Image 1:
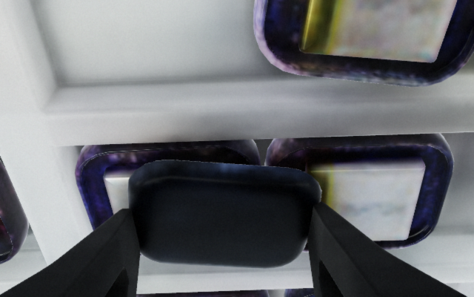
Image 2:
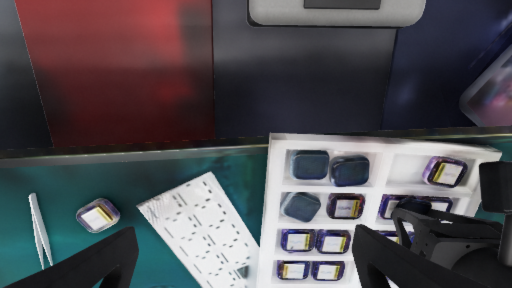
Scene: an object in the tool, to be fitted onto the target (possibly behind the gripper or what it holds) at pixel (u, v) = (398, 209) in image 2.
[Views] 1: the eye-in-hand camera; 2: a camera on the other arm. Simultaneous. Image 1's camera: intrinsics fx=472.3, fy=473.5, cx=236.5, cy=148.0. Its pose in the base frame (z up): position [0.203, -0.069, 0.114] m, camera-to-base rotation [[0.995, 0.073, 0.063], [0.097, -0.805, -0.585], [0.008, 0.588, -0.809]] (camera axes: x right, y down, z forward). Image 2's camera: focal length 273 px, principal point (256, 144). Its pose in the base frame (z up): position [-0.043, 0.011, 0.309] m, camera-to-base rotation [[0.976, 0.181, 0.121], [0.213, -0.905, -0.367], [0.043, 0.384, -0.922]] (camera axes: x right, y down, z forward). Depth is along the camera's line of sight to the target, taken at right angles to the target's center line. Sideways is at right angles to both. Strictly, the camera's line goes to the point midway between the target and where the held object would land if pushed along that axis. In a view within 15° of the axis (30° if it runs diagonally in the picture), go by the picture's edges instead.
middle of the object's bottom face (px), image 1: (222, 217)
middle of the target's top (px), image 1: (167, 214)
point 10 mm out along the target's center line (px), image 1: (163, 243)
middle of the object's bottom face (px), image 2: (410, 210)
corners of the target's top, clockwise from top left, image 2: (389, 200), (411, 201), (406, 218), (384, 218)
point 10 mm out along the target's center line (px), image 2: (402, 214)
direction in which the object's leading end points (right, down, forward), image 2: [-0.03, -0.50, 0.87]
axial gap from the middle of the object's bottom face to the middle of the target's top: 0.36 cm
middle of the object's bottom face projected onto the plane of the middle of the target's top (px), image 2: (409, 209)
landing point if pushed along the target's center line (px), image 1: (222, 207)

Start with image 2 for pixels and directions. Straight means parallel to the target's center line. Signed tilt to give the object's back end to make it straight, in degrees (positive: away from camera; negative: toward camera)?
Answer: -5°

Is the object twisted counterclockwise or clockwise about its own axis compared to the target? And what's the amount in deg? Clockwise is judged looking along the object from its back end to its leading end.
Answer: 9° clockwise

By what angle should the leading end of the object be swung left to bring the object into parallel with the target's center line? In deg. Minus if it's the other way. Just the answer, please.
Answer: +5

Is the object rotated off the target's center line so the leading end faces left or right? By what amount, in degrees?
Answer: 5° right

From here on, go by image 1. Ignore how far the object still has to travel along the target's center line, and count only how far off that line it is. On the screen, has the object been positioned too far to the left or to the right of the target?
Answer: It has been positioned too far to the right.

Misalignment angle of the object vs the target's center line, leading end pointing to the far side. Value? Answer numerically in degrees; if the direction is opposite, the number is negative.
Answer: -7

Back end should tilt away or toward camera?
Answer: toward
